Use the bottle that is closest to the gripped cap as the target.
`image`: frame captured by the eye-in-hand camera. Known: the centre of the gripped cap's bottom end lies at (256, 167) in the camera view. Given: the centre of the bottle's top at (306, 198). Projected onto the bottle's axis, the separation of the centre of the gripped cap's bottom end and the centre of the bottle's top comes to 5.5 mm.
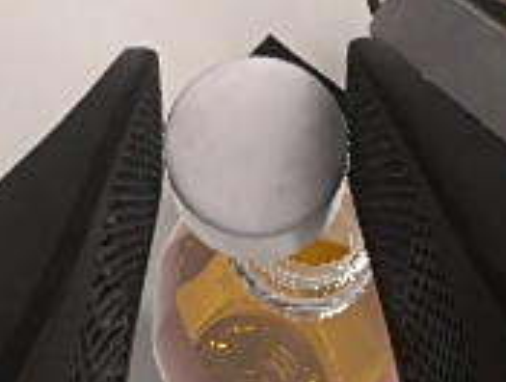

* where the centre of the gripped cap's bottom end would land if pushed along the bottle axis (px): (255, 180)
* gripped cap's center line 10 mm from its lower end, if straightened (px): (259, 140)
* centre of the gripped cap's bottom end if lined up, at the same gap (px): (309, 186)
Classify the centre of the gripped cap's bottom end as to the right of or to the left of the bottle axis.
left
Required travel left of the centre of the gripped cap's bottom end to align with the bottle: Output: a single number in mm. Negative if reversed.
-9
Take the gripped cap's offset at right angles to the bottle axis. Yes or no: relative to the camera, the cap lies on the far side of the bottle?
Yes
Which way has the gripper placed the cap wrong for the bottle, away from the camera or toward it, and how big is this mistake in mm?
Away from the camera, 1 mm.
